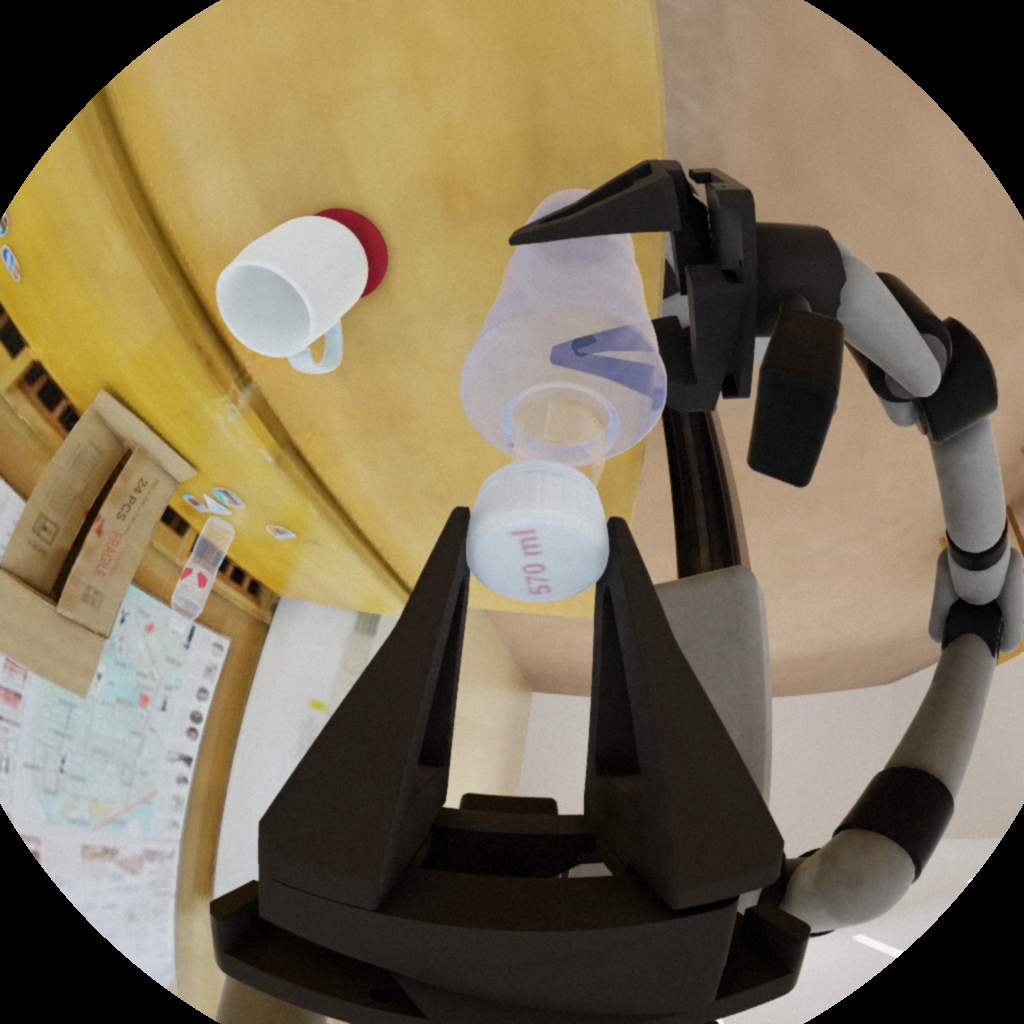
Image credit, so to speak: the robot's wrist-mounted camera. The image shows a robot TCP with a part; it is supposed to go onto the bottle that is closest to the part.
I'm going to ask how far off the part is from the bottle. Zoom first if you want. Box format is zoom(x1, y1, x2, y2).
zoom(440, 390, 670, 620)
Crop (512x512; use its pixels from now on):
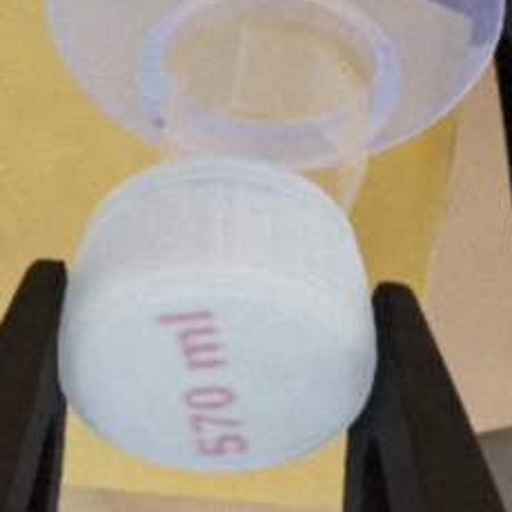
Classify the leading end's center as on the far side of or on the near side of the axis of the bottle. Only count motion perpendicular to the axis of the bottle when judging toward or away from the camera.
Near side
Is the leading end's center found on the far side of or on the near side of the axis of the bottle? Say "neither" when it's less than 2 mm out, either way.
Near side
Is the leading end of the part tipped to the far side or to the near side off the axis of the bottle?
Far side
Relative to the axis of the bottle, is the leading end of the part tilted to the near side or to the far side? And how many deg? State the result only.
Far side, 12.7°
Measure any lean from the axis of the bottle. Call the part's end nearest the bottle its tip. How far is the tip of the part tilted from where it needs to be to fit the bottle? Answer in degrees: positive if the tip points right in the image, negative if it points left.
-4.6°
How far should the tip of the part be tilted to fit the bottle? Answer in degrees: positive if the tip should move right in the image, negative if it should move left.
+4.6°
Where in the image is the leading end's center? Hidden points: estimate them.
[218, 264]
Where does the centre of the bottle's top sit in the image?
[258, 178]
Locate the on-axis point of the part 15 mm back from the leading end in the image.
[215, 363]
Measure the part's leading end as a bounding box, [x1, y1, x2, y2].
[80, 151, 357, 355]
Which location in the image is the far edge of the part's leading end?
[210, 355]
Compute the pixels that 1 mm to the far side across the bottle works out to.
5.0
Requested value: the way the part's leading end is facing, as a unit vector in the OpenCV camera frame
[0.07, -0.69, 0.72]
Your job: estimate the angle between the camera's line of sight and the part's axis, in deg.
43.3°
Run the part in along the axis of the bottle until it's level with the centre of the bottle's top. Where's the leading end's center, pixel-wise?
[233, 158]
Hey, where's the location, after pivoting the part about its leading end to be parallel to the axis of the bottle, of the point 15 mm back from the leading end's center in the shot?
[202, 379]
